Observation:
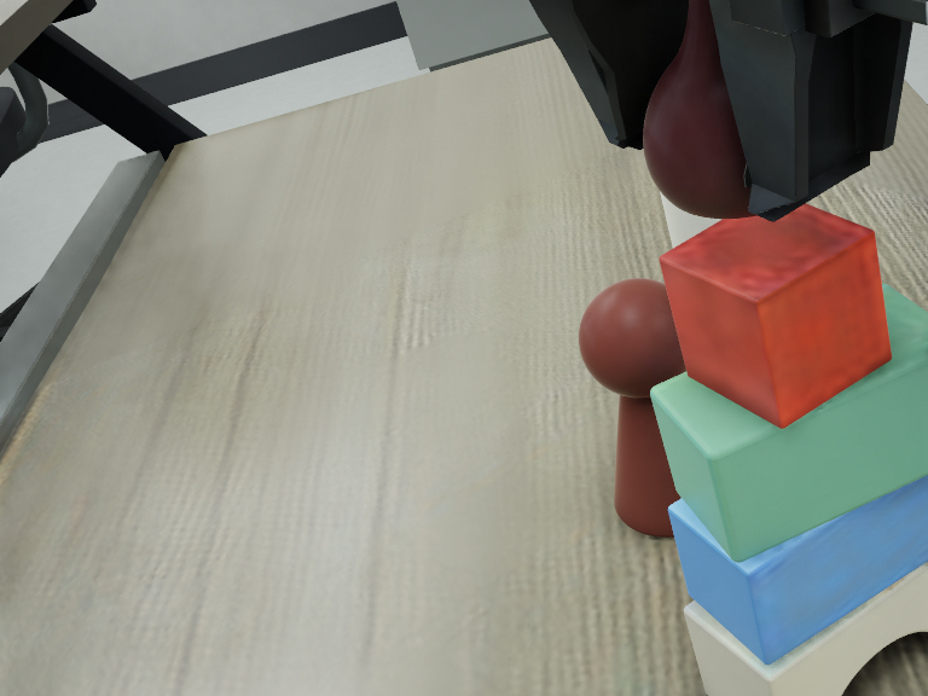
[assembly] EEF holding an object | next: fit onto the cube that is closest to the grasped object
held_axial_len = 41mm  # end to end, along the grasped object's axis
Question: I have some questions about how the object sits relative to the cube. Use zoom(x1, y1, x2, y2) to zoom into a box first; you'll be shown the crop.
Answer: zoom(518, 0, 928, 410)
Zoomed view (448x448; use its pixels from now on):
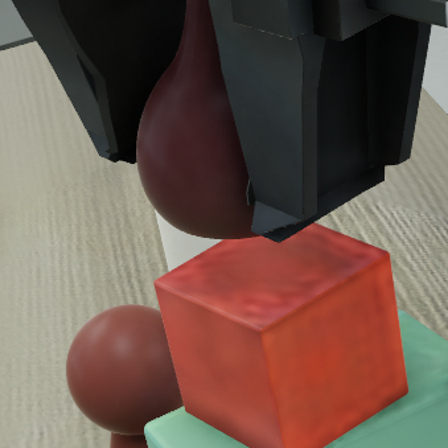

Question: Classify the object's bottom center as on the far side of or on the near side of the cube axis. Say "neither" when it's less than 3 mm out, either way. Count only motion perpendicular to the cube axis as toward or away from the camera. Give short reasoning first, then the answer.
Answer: Bottom at (243, 194), cube at (267, 263)
Gap along the axis ≈ 14.5 mm
Pushed straight on, it lands at (257, 269)
Its miss has a component of 3.6 px to the near side
Scale that way ≈ 2.84 px/mm
Offset = 3.6 / 2.84 = 1.3 mm
Answer: neither

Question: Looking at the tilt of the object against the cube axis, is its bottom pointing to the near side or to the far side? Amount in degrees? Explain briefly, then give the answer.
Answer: If it were straight, the object would be seen about 64° from end-on
It's seen about 60° from end-on
Its back end leans 64 - 60 = 4° to the near side, so its bottom points to the far side
Answer: 4° to the far side

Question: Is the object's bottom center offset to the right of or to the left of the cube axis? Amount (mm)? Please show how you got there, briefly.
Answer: Bottom at (243, 194), cube at (267, 263)
Gap along the axis ≈ 14.5 mm
Pushed straight on, it lands at (257, 269)
Its miss has a component of 11.0 px left
Scale that way ≈ 5.97 px/mm
Offset = 11.0 / 5.97 = 1.8 mm
Answer: 1.8 mm left

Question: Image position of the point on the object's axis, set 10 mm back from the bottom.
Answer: (237, 141)

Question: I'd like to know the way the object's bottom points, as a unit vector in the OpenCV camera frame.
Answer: [0.23, 0.78, 0.58]

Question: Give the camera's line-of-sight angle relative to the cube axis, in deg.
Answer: 61

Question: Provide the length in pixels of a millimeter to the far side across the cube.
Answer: 2.8

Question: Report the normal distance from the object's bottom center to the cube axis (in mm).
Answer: 2.2
